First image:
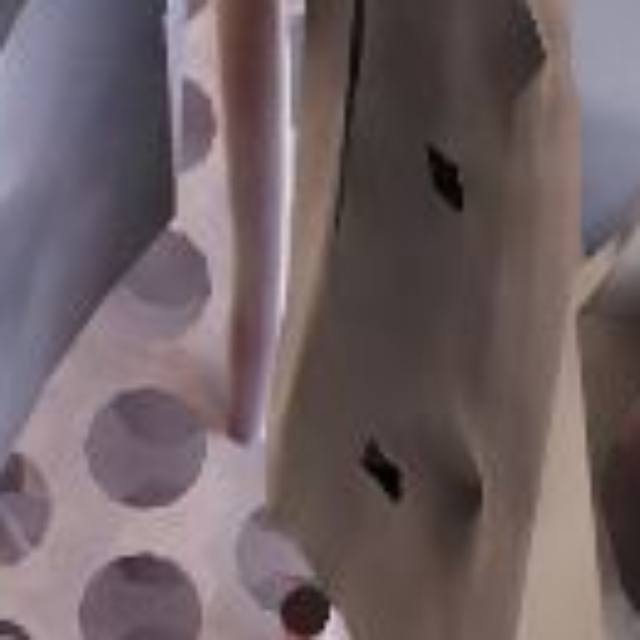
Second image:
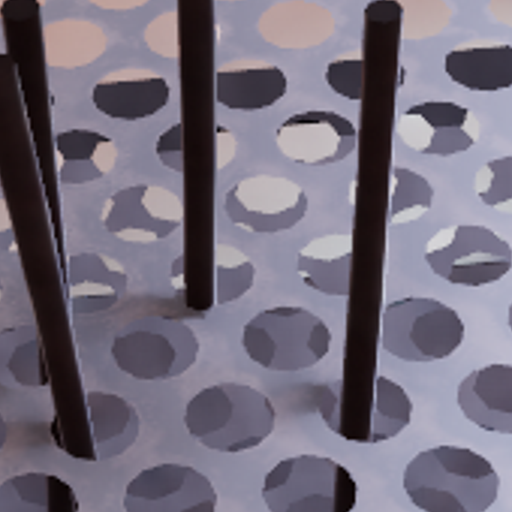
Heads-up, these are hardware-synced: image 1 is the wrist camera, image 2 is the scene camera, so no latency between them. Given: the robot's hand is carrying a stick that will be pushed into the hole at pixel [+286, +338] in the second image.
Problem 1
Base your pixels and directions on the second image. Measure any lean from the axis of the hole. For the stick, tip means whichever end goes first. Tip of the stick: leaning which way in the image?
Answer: Right
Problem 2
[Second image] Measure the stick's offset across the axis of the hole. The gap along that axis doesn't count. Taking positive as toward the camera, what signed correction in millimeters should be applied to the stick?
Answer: +4.0 mm
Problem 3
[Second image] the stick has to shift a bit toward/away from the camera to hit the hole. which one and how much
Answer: toward, 4.0 mm
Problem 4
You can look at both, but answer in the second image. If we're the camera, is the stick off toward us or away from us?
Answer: away from us
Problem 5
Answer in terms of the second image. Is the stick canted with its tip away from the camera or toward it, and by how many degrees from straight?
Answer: Tip toward the camera, 2°
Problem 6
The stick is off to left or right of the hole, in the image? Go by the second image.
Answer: Left
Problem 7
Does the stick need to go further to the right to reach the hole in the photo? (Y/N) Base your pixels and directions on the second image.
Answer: Y
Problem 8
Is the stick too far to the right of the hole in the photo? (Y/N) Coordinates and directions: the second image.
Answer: N
